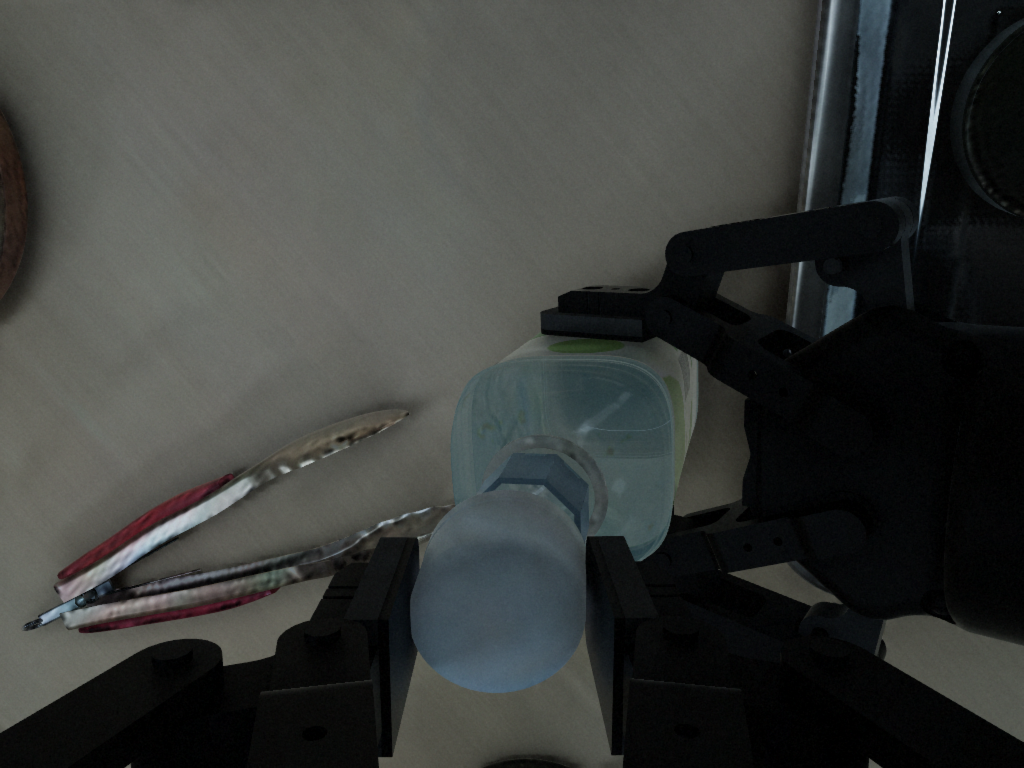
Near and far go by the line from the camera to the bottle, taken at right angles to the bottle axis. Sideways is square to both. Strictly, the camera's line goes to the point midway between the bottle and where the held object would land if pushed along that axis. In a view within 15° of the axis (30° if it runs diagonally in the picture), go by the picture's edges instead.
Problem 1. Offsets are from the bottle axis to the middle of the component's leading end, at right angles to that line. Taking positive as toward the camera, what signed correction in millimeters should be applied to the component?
-3 mm

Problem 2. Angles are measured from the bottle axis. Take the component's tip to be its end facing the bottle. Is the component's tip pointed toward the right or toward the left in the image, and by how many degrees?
Toward the left, 12°

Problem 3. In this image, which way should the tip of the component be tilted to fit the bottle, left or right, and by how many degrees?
Right, 12 degrees
